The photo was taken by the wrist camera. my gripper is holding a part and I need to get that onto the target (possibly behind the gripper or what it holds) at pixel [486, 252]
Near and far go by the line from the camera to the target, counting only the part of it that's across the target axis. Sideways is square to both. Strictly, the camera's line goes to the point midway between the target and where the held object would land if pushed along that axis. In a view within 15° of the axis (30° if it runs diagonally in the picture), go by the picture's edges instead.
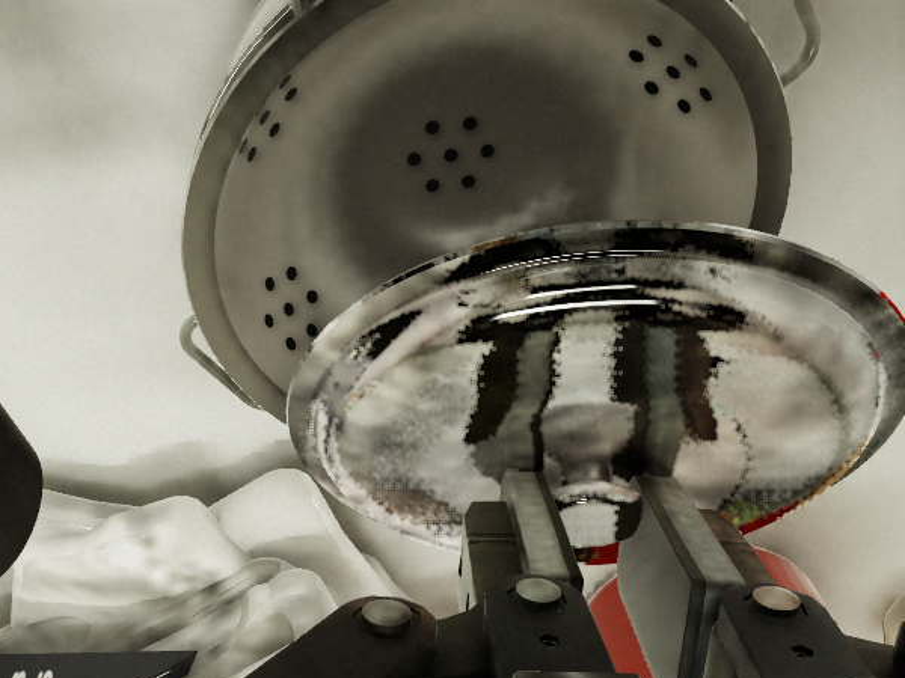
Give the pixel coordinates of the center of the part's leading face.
[582, 425]
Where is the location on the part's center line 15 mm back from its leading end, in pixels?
[589, 506]
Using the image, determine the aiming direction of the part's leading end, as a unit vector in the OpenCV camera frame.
[0.05, -0.85, 0.52]
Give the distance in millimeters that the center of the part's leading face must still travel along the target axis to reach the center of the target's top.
22 mm
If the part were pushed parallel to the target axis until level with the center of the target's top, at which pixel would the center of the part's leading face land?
[548, 341]
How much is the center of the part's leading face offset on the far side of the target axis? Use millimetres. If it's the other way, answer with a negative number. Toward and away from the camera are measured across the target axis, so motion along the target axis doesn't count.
24
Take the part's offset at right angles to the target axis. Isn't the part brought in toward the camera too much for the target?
No
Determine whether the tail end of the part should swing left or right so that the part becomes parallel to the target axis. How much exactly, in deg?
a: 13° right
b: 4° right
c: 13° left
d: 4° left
a
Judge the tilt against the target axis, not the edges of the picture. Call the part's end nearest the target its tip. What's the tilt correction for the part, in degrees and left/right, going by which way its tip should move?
13° left
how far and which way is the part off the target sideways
4 mm right
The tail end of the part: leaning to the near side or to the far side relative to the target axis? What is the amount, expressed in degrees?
Far side, 11°
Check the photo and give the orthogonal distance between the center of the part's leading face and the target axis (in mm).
24 mm
